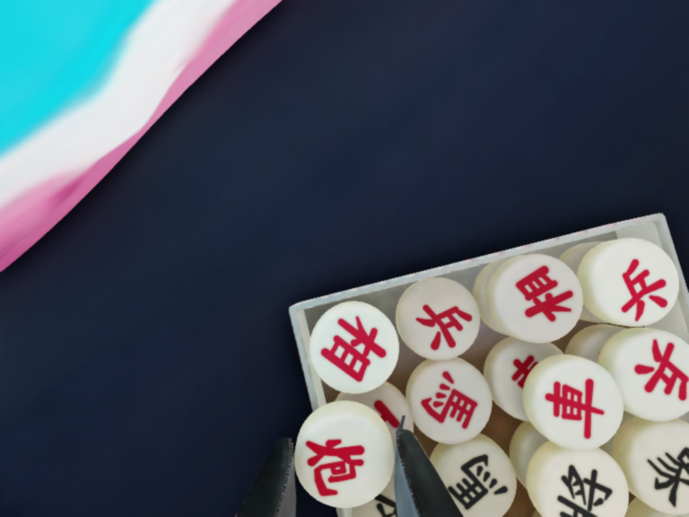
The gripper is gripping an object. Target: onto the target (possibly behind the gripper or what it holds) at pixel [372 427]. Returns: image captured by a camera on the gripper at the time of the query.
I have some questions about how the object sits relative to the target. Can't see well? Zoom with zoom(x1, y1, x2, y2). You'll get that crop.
zoom(210, 277, 450, 517)
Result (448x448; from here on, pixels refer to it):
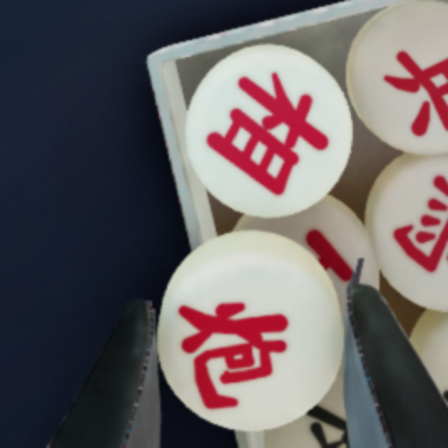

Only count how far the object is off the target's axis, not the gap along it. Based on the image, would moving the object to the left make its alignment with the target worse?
Yes

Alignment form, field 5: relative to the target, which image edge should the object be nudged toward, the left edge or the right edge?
Right edge

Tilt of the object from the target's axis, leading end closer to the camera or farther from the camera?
closer

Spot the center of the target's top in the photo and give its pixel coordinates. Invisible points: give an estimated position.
[302, 280]

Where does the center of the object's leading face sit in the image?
[250, 309]

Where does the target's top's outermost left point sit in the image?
[225, 288]

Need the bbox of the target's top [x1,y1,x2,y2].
[225, 201, 380, 361]

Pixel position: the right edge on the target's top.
[380, 273]

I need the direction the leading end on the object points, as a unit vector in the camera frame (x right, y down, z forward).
[0.00, -0.09, 1.00]

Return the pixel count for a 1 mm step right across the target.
6.0

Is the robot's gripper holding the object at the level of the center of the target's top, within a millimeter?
no

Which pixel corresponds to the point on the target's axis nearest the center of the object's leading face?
[307, 307]
